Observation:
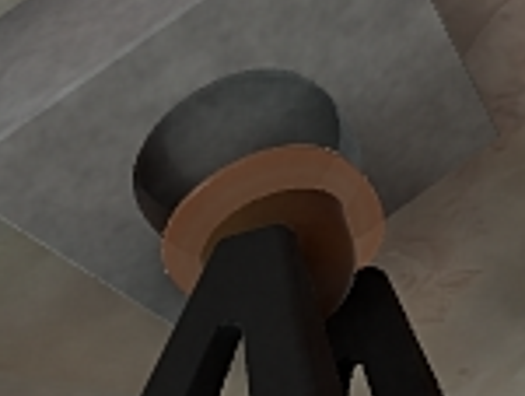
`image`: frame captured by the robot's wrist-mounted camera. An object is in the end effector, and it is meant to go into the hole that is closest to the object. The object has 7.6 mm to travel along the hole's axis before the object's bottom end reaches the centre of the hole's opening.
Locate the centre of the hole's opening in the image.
[261, 174]
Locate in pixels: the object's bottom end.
[284, 234]
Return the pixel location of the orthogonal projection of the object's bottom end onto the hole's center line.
[275, 203]
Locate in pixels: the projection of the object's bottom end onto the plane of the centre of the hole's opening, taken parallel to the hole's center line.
[270, 205]
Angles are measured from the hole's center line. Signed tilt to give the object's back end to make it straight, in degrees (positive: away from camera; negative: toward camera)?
-2.3°
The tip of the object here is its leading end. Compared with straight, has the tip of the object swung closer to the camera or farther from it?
closer
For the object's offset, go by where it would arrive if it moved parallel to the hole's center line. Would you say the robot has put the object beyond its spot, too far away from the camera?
Yes
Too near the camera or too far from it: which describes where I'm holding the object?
Too far from it.
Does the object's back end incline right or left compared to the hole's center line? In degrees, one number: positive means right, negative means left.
-3.2
